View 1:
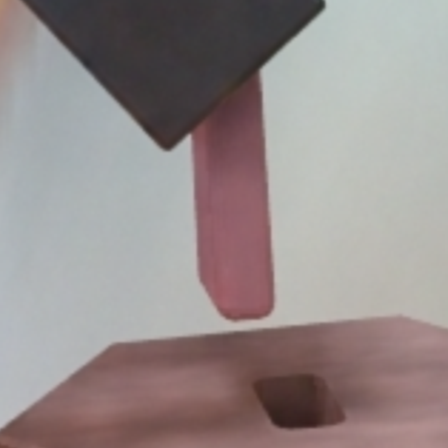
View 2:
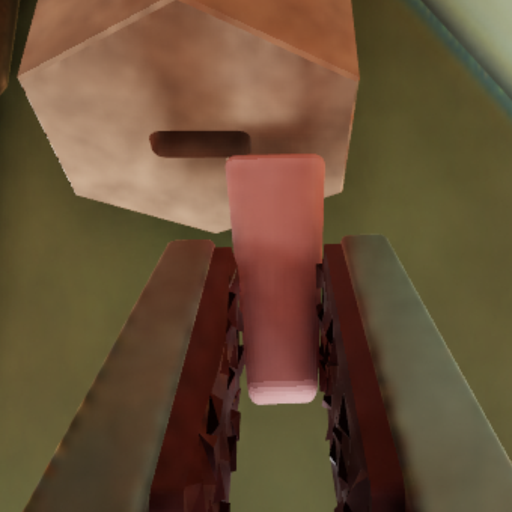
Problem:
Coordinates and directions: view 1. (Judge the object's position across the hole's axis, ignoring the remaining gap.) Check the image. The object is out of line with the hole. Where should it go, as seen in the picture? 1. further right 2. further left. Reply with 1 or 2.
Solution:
1

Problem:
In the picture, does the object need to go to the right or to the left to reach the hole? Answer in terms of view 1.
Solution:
It needs to go to the right.

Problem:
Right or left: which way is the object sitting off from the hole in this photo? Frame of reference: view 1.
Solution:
left

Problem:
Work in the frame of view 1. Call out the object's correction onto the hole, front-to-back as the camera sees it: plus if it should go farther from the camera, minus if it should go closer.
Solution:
-10.3 mm
